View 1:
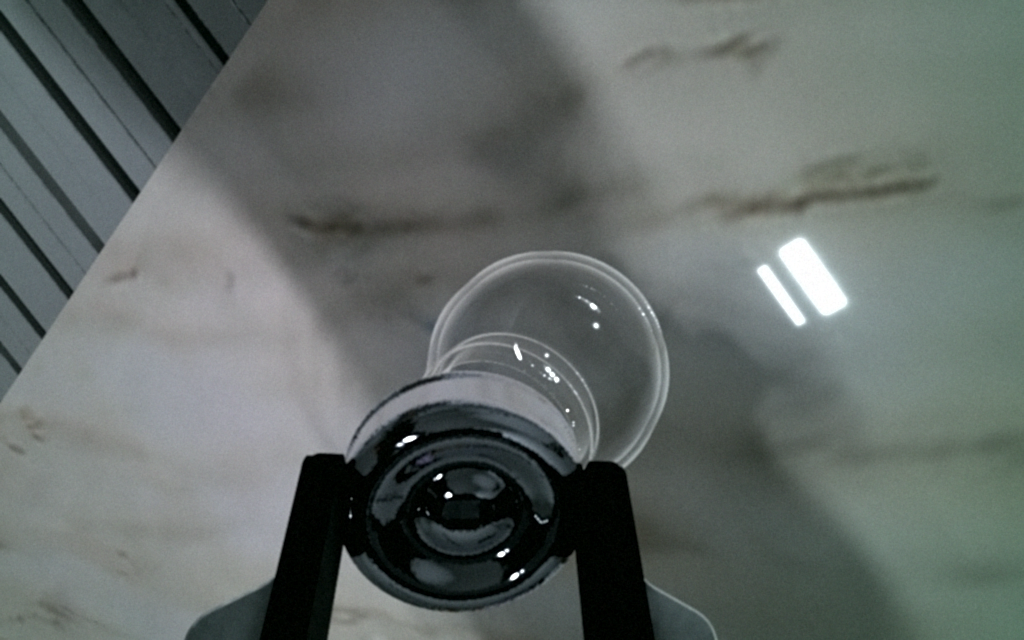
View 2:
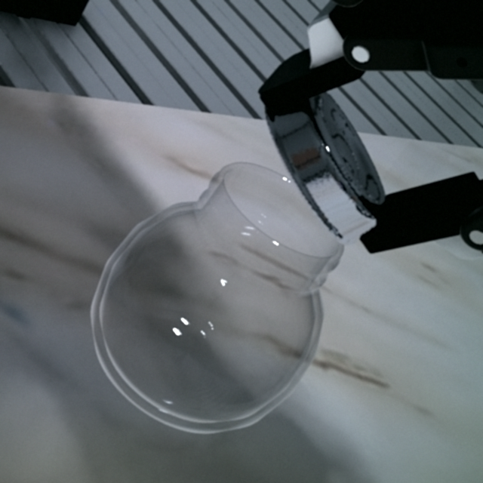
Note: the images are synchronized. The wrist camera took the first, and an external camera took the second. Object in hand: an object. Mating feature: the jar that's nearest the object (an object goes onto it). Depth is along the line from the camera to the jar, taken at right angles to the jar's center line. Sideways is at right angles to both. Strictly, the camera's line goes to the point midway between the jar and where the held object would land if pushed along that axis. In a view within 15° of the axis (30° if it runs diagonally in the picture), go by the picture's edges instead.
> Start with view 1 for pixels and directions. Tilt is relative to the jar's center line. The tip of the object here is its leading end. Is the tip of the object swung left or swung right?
It's swung left.
